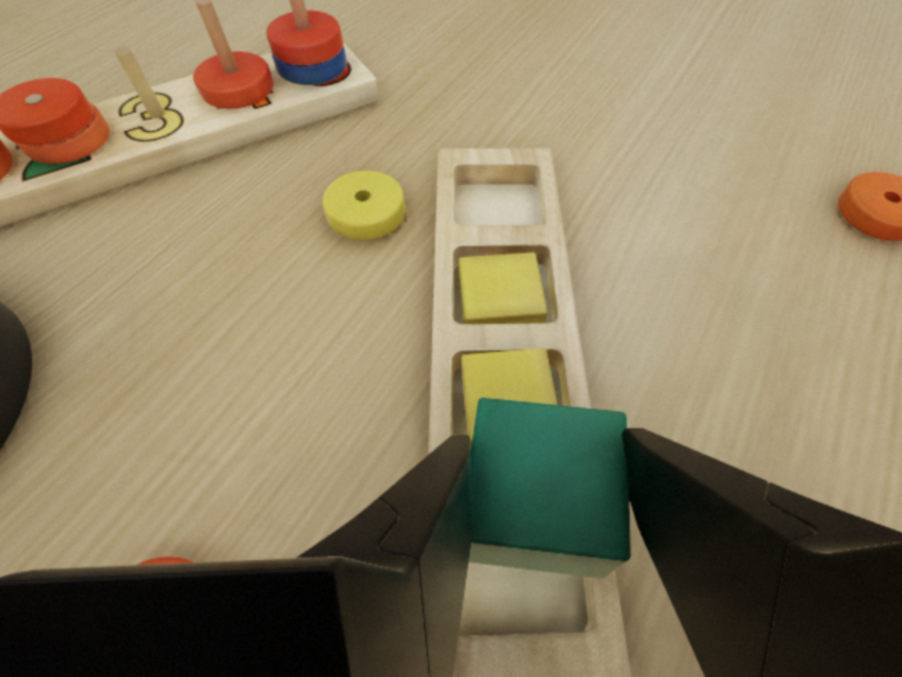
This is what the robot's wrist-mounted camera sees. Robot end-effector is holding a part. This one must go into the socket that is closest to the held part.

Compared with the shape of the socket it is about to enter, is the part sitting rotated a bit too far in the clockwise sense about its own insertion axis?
Yes

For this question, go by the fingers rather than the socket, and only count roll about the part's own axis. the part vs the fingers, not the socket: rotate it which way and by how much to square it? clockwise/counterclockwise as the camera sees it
counterclockwise, 8.9°

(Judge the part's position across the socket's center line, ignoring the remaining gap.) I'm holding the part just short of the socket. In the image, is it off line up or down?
up

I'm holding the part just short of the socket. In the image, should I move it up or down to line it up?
down

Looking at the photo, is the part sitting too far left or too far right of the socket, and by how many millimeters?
Too far right, 3.3 mm

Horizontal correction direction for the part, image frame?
left

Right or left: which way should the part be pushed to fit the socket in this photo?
It should be pushed to the left.
